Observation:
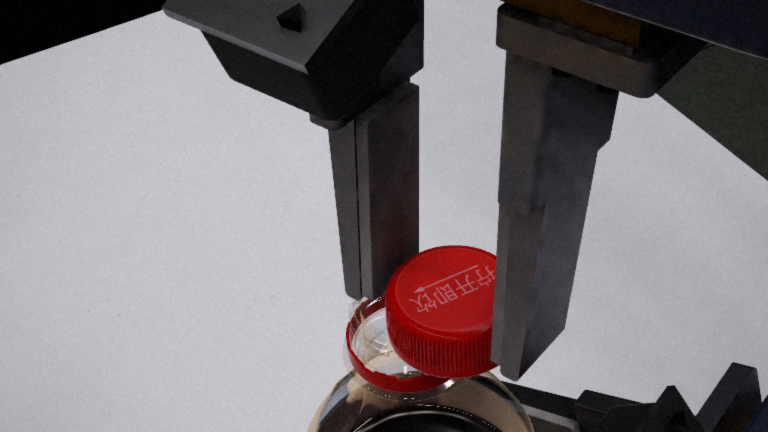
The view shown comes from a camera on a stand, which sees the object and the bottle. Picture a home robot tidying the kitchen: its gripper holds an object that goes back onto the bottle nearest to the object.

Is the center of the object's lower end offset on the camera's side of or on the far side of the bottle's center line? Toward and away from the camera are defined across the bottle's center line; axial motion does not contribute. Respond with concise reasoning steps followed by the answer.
Lower end at [454, 327], bottle at [405, 299]
Gap along the axis ≈ 4.8 mm
Pushed straight on, it lands at [455, 342]
Its miss has a component of 46.3 px towards the camera
Scale that way ≈ 3.22 px/mm
Offset = 46.3 / 3.22 = 14.4 mm
=> camera's side

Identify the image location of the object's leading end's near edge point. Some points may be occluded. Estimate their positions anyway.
[459, 379]

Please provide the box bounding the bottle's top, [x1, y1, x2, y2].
[352, 261, 459, 339]

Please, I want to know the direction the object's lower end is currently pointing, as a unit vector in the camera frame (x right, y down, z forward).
[0.06, 0.74, 0.67]
